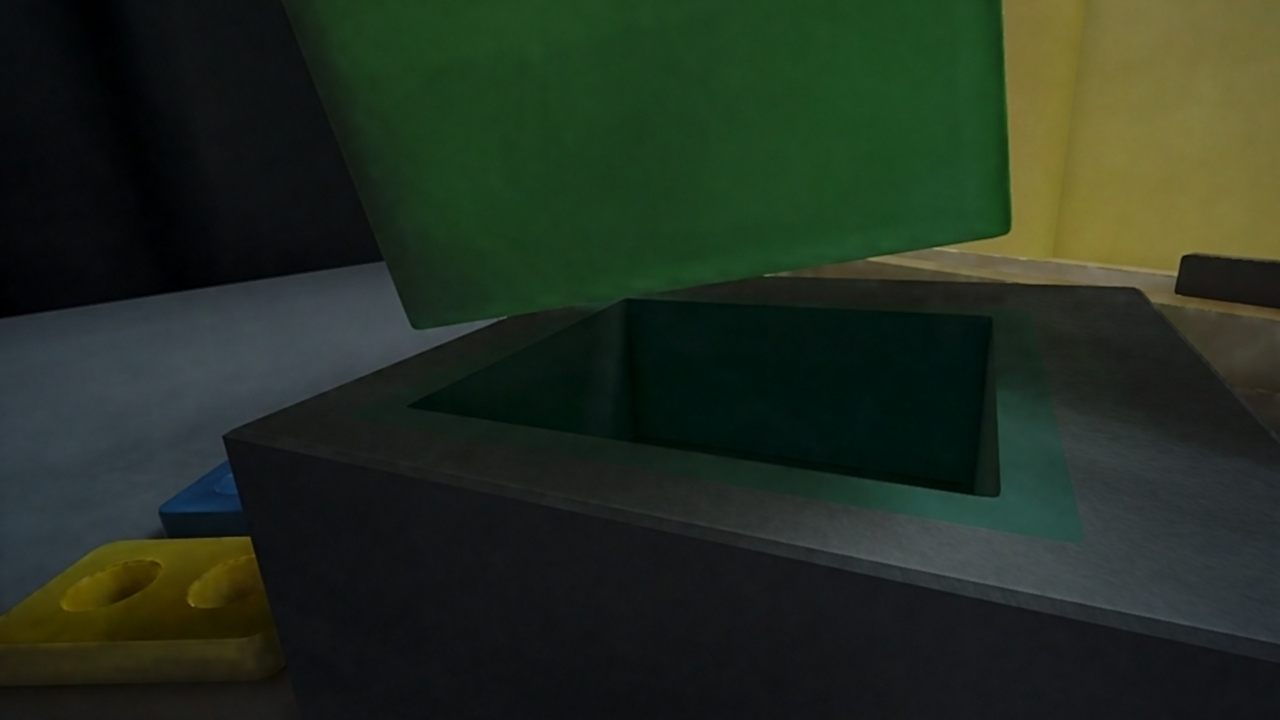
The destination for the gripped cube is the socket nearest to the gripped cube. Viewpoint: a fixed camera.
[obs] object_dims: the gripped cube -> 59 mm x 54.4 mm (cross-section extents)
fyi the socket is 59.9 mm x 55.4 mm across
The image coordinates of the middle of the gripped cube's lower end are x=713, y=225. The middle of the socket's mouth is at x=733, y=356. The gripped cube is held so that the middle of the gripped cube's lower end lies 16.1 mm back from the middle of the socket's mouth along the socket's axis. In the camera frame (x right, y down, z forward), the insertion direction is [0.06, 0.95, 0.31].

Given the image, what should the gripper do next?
Tilt the gripped cube's upper end 10 degrees right and 5 degrees farther from the camera, pivoting on its lower end. Turn it 9 degrees clockwise, as seen from its upper end. Move the gripped cube 2 mm right and 5 mm closer to the camera. Then slide it straight in.

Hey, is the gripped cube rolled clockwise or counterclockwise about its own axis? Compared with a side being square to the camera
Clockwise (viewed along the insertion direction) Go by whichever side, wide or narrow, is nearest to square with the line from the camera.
clockwise

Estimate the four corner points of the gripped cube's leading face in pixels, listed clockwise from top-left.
x=409, y=334, x=581, y=220, x=935, y=146, x=1016, y=238

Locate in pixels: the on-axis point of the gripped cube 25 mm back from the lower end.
x=670, y=16

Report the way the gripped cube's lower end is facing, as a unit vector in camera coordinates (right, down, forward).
[0.24, 0.90, 0.35]

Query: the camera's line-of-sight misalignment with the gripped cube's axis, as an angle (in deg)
79 degrees

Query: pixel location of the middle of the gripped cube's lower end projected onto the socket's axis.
x=731, y=230

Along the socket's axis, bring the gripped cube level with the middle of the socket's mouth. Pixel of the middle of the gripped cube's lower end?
x=716, y=344
